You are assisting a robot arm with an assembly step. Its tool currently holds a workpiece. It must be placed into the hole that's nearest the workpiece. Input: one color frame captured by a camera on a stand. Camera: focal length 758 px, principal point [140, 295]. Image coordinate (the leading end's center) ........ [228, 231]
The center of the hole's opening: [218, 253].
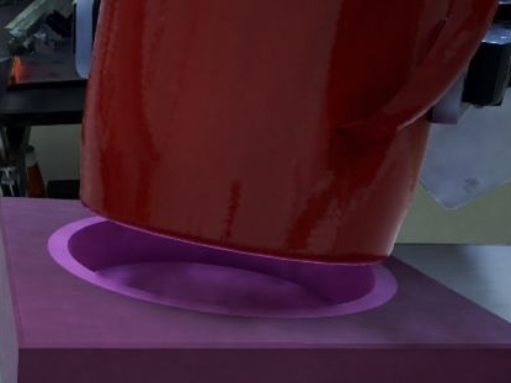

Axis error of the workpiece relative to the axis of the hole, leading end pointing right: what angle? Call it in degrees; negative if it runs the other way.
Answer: -3
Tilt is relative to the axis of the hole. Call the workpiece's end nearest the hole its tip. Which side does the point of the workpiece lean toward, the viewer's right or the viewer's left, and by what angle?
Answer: The viewer's left, 3°
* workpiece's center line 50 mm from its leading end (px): [267, 25]
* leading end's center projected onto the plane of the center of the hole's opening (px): [223, 266]
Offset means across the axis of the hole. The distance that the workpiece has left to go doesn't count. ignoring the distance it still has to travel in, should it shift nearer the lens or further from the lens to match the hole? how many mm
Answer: further from the lens, 10.9 mm
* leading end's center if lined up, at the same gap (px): [222, 221]
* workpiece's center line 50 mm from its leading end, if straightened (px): [256, 22]
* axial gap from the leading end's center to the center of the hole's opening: 9.1 mm
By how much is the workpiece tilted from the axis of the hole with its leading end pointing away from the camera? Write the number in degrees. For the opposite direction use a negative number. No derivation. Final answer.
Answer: -7
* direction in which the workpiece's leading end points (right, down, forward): [-0.17, 0.96, 0.22]
